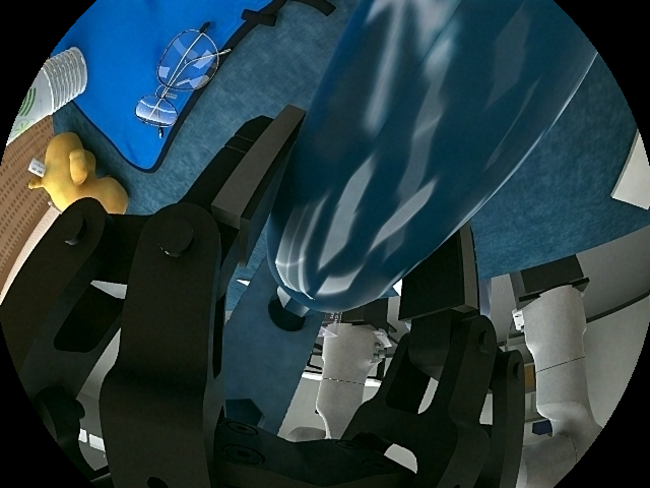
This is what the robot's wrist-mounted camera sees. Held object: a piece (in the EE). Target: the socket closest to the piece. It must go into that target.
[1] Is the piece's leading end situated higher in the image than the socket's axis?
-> Yes
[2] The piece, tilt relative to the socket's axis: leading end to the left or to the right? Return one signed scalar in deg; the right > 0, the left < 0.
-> -3
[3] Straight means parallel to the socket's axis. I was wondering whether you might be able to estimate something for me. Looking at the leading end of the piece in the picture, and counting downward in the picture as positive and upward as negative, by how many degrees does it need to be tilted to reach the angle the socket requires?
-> -5°
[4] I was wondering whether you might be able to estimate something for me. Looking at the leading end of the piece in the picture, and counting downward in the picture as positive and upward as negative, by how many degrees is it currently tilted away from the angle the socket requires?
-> +5°
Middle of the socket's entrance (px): [291, 308]
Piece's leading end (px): [300, 293]
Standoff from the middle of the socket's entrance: 0.0122 m
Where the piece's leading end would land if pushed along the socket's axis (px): [294, 302]
